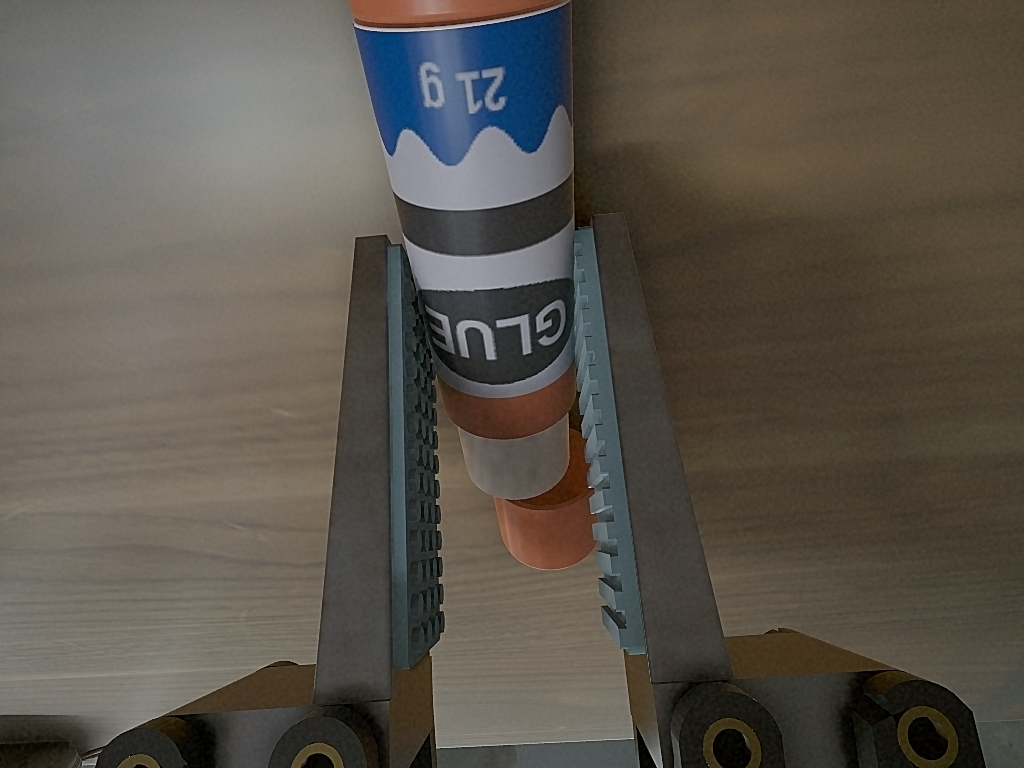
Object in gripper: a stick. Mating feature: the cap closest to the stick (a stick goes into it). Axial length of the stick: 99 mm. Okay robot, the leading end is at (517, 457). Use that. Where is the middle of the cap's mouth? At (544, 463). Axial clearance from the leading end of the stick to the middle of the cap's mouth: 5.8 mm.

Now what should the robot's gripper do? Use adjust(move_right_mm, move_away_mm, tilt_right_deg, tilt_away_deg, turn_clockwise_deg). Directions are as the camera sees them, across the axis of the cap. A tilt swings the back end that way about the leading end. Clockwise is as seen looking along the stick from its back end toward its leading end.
adjust(5.9, 2.3, -1, 2, 0)
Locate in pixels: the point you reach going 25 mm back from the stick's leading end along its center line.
(506, 371)
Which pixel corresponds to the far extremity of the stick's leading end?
(514, 420)
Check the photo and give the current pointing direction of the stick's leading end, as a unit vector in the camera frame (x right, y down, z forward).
[0.09, 0.74, 0.66]
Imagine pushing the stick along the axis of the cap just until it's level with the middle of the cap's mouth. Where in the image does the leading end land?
(519, 474)
